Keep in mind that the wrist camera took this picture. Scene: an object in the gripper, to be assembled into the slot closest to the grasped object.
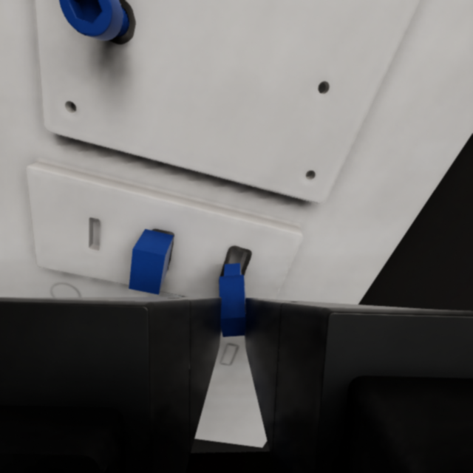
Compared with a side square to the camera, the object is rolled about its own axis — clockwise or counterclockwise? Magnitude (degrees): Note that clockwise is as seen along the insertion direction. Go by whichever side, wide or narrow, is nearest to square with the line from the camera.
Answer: 7° counterclockwise
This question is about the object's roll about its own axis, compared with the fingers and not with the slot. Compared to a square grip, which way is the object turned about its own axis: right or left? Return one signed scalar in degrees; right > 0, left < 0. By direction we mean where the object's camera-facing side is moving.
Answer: -8
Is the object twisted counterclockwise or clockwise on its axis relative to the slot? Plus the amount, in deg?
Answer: 21° counterclockwise
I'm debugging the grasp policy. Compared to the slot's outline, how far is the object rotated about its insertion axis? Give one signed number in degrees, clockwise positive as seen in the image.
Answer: -21°
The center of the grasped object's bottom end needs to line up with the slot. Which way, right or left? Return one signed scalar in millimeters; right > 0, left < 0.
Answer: 0.2
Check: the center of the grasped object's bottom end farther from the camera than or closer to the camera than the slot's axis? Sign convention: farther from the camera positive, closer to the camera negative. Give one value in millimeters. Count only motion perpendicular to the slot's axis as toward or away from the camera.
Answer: 0.6
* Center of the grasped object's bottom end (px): [234, 280]
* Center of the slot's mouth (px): [235, 267]
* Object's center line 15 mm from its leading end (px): [234, 304]
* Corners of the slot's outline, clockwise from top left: [232, 249], [248, 252], [237, 284], [222, 281]
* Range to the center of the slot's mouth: 12.9 cm
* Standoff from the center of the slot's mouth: 8.7 mm
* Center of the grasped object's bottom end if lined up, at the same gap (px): [234, 279]
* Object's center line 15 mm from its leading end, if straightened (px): [234, 303]
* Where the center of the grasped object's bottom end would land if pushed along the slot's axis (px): [234, 268]
